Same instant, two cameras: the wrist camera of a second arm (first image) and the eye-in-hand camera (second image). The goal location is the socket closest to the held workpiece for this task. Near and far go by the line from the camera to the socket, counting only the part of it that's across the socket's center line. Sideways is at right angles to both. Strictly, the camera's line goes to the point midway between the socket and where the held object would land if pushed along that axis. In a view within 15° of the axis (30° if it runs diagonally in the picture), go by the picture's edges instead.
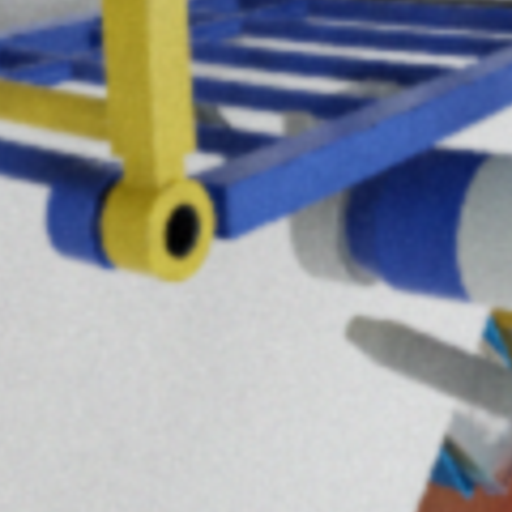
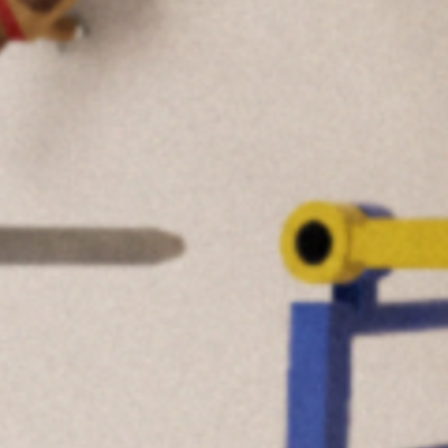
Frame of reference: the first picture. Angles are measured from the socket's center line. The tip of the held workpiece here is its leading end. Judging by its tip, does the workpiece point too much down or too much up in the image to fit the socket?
up
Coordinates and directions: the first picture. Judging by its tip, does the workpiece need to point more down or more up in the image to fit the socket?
down
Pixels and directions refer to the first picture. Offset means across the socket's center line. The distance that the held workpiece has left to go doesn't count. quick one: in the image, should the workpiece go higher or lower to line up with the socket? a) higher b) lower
a
